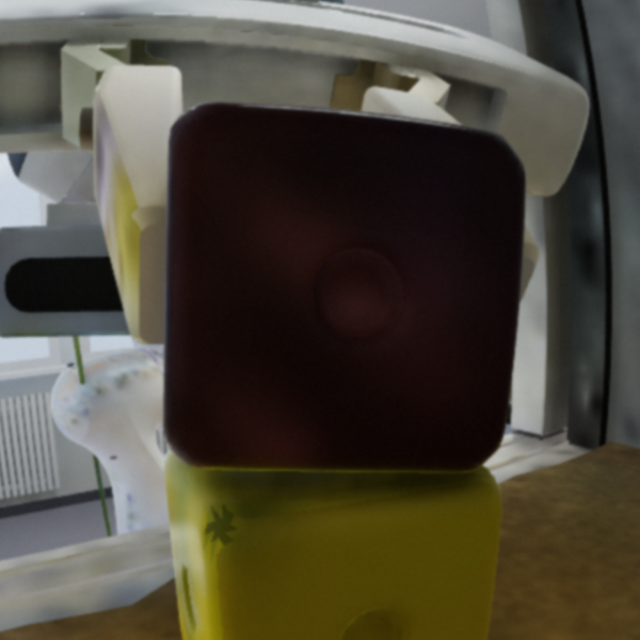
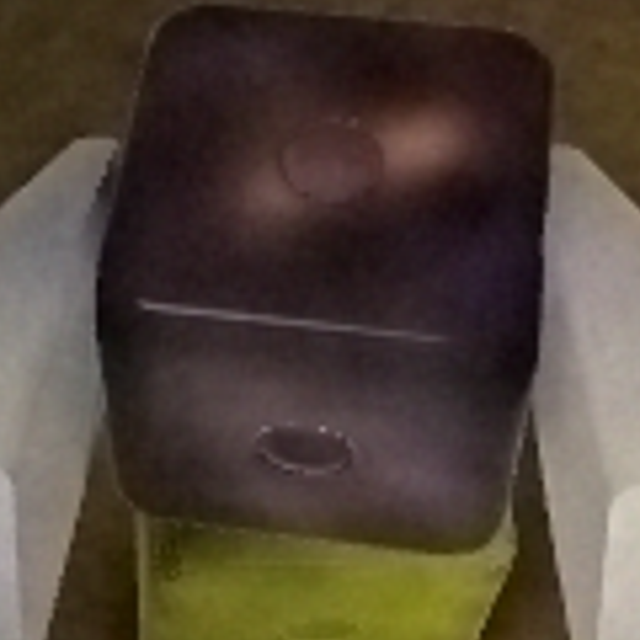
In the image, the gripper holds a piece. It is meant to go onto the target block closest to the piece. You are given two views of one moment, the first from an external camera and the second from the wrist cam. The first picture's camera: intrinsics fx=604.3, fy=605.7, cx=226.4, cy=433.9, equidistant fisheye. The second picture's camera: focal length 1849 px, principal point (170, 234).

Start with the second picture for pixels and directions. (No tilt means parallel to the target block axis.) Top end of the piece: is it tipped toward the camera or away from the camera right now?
away

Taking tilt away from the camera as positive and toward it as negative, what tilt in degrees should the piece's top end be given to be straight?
-2.2°

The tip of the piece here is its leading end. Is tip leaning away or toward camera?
toward

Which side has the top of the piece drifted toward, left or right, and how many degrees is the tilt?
Left, 4.3°

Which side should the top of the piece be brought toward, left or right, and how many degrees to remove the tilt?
Right, 4.3°

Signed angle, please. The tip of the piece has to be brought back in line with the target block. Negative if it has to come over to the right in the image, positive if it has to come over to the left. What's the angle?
4.3°

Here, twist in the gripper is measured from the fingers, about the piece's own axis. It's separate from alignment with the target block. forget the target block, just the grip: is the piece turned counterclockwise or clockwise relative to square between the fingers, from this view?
clockwise

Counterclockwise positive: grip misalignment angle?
-5.2°

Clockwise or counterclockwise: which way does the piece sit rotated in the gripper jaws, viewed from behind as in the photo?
Clockwise

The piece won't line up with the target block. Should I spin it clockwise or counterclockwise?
Spin it 12.0° counterclockwise.

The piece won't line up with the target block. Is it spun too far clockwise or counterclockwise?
It's spun 12.0° too far clockwise.
